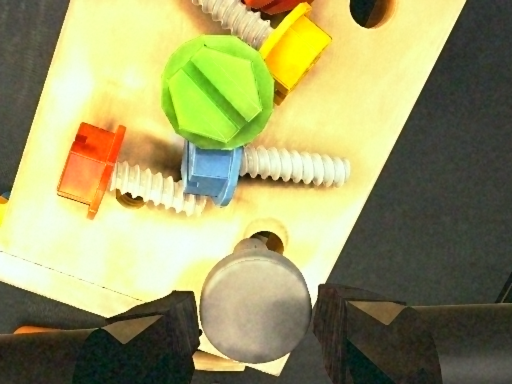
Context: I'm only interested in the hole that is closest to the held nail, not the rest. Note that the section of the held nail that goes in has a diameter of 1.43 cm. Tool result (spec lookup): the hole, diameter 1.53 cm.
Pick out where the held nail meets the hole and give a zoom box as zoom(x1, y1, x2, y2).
zoom(170, 210, 300, 340)
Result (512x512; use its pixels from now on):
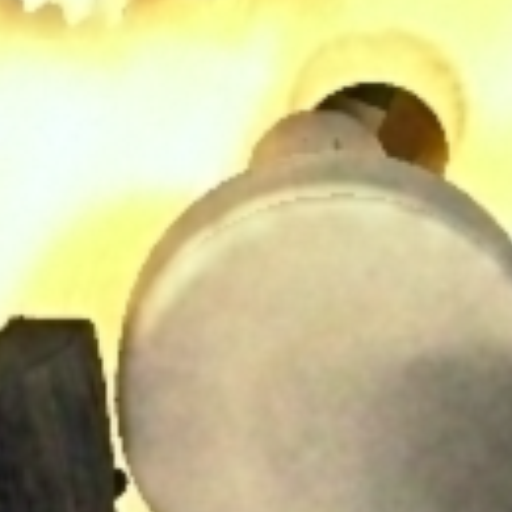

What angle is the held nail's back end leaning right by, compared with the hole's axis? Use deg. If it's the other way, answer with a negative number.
1

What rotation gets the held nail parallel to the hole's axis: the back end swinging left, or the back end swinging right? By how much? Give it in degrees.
Left, 1 degree

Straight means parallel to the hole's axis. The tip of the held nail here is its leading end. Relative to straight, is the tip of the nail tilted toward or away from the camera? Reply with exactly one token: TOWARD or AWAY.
AWAY

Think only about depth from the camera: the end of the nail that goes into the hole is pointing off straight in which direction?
Away from the camera
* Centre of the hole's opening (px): (371, 154)
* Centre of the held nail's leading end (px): (317, 176)
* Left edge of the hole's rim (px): (293, 162)
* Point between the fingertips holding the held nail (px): (336, 387)
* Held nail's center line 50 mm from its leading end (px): (336, 380)
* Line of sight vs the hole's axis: 23 degrees
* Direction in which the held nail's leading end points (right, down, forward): [-0.04, -0.19, 0.98]
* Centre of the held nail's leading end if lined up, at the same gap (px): (372, 168)
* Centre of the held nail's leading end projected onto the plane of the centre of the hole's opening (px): (316, 163)
